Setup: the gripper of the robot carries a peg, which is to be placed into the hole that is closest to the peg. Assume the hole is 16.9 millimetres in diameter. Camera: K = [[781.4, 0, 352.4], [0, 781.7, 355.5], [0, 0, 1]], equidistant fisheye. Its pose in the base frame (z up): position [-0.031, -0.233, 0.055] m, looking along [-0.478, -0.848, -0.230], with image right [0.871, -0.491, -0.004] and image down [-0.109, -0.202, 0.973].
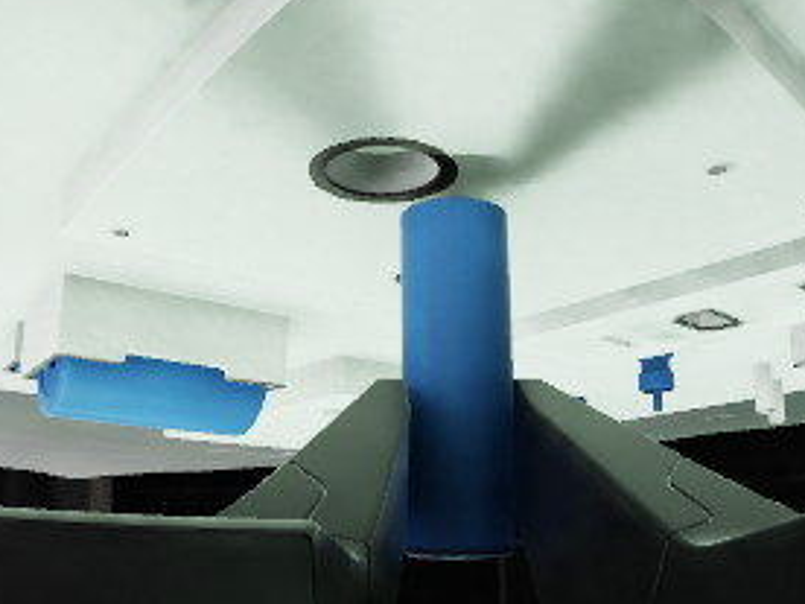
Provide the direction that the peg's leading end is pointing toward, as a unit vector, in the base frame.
[0.04, 0.07, -1.00]

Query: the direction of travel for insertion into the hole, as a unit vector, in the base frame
[0.00, 0.00, -1.00]

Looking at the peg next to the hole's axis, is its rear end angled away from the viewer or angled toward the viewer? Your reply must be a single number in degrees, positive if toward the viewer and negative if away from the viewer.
-5

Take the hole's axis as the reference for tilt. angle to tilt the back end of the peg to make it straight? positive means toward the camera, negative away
+5°

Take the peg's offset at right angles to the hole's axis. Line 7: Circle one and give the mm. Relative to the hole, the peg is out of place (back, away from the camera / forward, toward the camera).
Back, away from the camera, 1.8 mm

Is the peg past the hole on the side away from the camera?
Yes

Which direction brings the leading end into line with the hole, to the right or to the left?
Left

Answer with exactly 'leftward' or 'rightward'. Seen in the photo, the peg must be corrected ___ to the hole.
leftward

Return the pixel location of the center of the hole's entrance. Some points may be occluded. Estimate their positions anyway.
[381, 173]

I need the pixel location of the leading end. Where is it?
[453, 213]

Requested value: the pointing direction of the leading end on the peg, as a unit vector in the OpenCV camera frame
[0.00, -0.99, 0.15]

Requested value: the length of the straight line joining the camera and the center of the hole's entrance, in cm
11.8 cm

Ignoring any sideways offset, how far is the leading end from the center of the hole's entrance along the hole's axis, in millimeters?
6.1 mm

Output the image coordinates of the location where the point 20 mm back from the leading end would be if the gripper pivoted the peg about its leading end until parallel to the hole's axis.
[458, 344]

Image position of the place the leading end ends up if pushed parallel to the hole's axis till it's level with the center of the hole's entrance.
[451, 177]

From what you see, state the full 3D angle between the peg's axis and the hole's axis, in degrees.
5
